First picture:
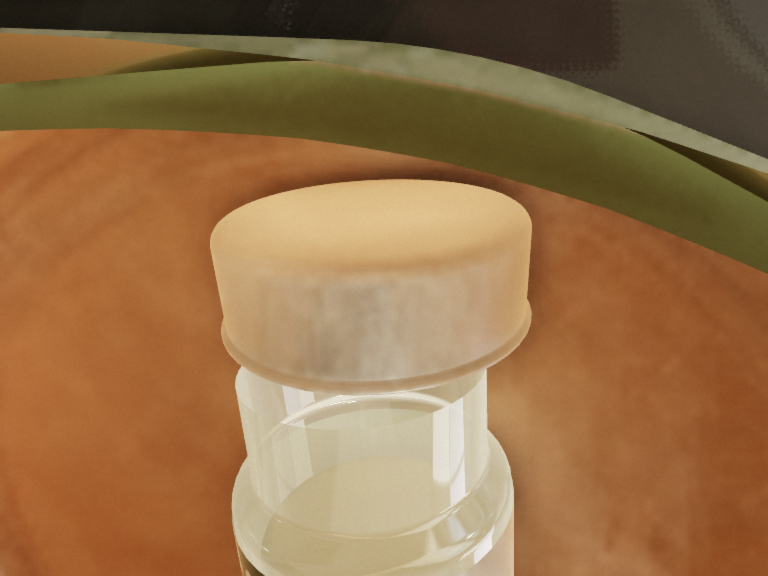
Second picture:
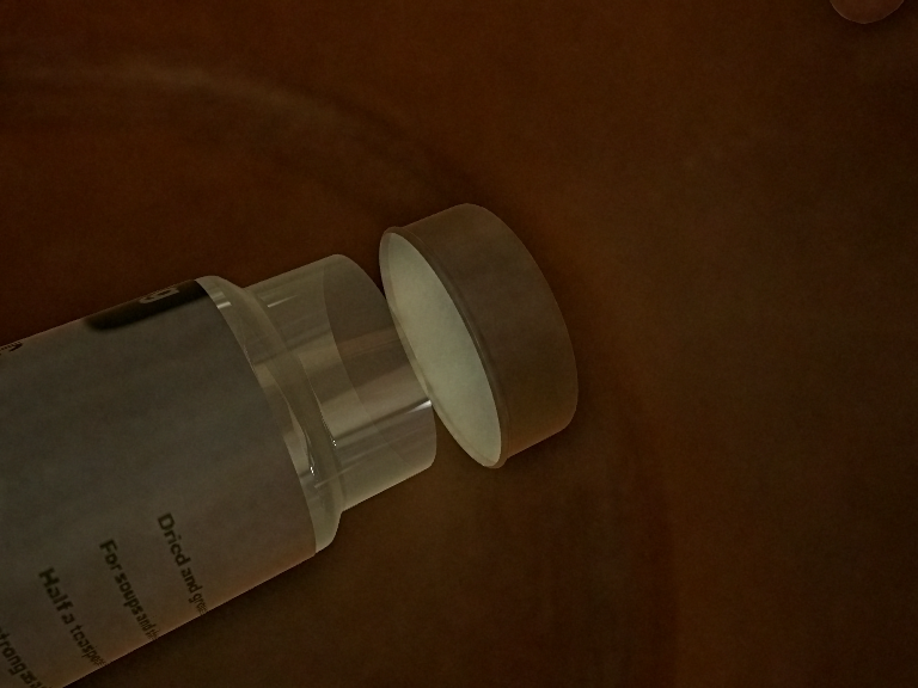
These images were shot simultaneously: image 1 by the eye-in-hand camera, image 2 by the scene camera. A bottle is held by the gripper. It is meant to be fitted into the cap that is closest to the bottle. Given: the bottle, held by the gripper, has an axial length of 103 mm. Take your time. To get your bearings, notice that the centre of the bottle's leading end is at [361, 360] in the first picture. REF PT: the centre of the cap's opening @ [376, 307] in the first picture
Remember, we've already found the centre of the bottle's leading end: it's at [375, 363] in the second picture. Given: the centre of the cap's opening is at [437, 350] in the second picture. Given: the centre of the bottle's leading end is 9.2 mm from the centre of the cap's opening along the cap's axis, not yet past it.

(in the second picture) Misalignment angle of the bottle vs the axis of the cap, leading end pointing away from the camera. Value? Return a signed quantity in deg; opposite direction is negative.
+6
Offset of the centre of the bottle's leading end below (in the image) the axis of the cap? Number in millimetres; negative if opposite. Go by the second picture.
-2.1
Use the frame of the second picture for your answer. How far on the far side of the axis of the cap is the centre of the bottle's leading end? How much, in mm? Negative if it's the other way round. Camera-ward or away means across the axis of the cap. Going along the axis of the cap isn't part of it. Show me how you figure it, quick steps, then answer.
The second picture: leading end at [375, 363], cap at [437, 350]
The first picture: leading end at [361, 360], cap at [376, 307]
Let g be the gap along the axis, d the offset away from the second picture's camera, and s the offset downward in the second picture
s ≈ -2.1 mm
In the second picture it looks 9.5 mm out along the axis: 0.97 g + 0.26 d = 9.5
In the first picture it looks 7.6 mm out along the axis: 0.9 g - 0.42 d - 0.11 s = 7.6
Solving: g = 9.2 mm, d = 2.2 mm
So: +2.2
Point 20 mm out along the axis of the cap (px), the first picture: [383, 426]
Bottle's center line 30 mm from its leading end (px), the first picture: [377, 526]
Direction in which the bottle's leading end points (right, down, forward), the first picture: [-0.07, -0.95, -0.30]
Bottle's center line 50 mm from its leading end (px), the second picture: [40, 511]
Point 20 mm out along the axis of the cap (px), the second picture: [319, 404]
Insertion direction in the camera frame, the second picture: [0.87, -0.40, 0.28]
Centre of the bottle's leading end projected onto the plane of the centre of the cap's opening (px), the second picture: [428, 340]
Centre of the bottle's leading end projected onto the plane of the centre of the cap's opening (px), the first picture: [356, 303]
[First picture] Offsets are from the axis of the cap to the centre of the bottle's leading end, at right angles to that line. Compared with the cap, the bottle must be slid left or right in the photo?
Right
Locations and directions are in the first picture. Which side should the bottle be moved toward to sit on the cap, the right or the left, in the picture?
right
